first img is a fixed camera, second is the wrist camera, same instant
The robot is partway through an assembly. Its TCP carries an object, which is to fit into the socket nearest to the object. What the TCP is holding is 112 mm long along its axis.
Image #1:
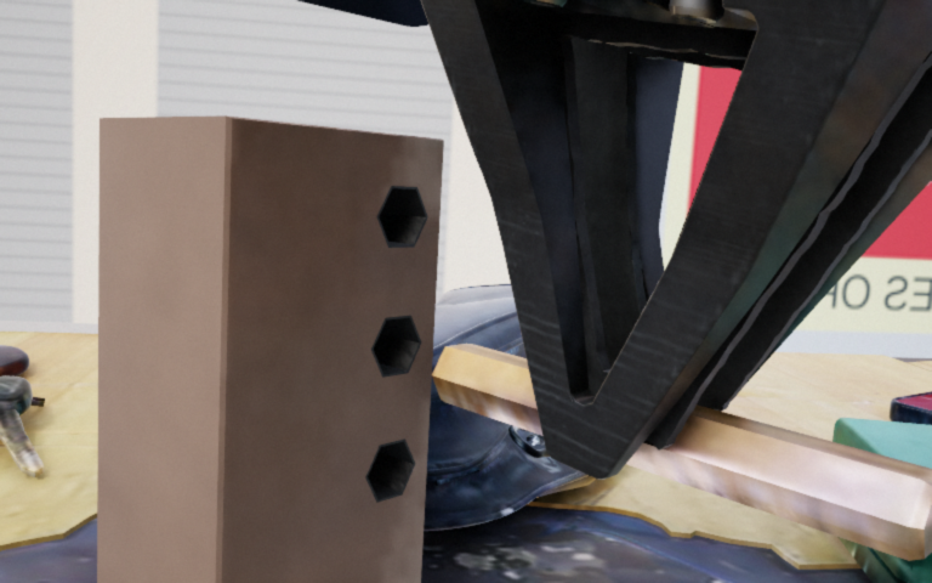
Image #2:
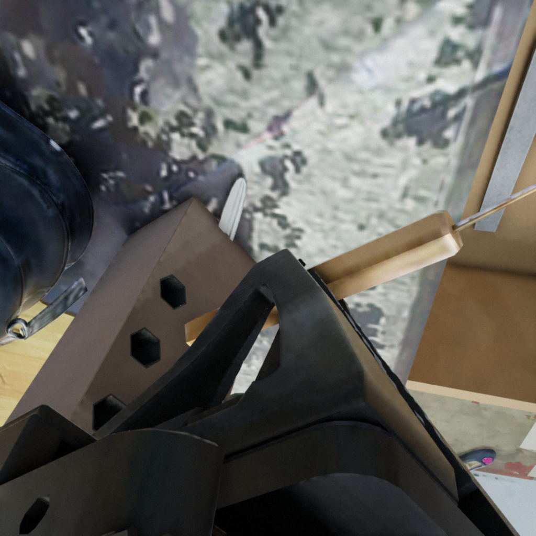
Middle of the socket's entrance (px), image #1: [397, 346]
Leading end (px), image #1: [450, 370]
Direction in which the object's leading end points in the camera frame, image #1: [-0.73, -0.16, 0.66]
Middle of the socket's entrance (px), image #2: [145, 347]
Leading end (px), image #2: [195, 337]
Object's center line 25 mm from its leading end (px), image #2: [261, 309]
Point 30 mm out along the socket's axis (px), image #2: [215, 318]
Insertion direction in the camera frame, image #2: [-0.77, 0.35, 0.54]
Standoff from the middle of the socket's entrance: 17.7 mm
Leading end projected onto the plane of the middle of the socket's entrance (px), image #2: [155, 352]
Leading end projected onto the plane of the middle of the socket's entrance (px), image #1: [381, 353]
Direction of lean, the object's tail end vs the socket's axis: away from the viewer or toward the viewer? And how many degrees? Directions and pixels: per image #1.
0°
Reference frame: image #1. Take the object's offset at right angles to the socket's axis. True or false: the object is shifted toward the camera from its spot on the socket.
True
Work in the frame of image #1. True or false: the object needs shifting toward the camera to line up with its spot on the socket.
False
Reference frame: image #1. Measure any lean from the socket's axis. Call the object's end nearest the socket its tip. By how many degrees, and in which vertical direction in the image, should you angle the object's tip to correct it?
2° down
